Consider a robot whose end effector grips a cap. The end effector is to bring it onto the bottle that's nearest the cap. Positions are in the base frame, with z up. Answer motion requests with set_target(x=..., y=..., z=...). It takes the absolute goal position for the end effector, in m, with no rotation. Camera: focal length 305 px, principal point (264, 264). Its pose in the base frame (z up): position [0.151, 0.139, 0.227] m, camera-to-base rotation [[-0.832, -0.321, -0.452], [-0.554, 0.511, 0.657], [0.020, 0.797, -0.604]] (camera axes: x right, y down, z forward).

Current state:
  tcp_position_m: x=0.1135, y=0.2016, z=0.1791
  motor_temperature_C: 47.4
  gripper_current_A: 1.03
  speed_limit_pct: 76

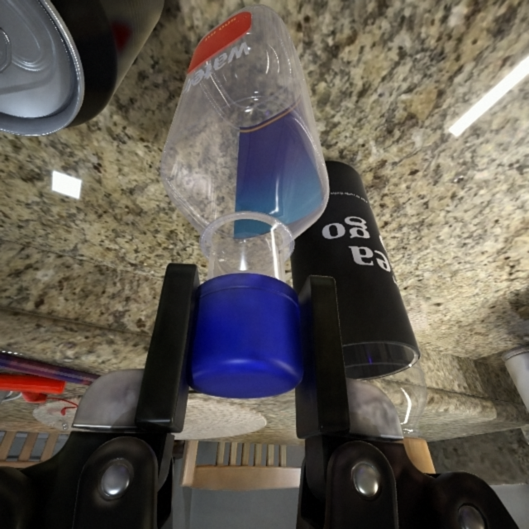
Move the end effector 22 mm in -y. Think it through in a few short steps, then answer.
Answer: Now at x=0.1135, y=0.2016, z=0.1791
Move by x=0.0000, y=-0.0220, z=0.0000
x: 0.1135 + 0.0000 = 0.1135
y: 0.2016 - 0.0220 = 0.1796
z: 0.1791 + 0.0000 = 0.1791
So: set_target(x=0.1135, y=0.1796, z=0.1791)
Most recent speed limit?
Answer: 76%
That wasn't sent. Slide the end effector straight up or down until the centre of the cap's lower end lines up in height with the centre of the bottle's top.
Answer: set_target(x=0.1135, y=0.2016, z=0.1732)
